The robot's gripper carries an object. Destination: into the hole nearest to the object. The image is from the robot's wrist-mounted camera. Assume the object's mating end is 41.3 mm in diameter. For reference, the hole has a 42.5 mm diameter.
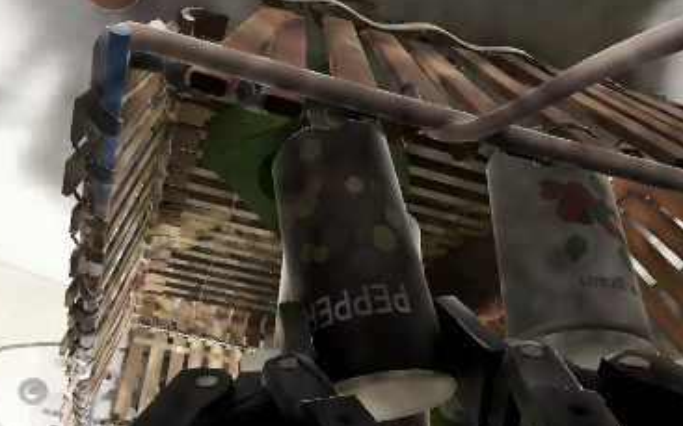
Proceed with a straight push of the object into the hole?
Not yet. Tilt the object's rear end 12° left and 3° toward the camera, pivoting on its leading end. Move the object 6.7 mm left and 21.7 mm away from the camera. Then slide it straight in.
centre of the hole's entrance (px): (309, 179)
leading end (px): (328, 158)
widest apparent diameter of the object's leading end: 115 px
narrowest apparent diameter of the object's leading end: 72 px
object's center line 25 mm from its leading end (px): (340, 214)
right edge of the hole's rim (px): (362, 181)
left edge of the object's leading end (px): (272, 165)
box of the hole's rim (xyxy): [256, 141, 362, 211]
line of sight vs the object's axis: 50°
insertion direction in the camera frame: [0.12, -0.84, 0.52]
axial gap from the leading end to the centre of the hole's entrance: 9.1 mm
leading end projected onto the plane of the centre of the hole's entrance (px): (329, 140)
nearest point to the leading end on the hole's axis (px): (307, 196)
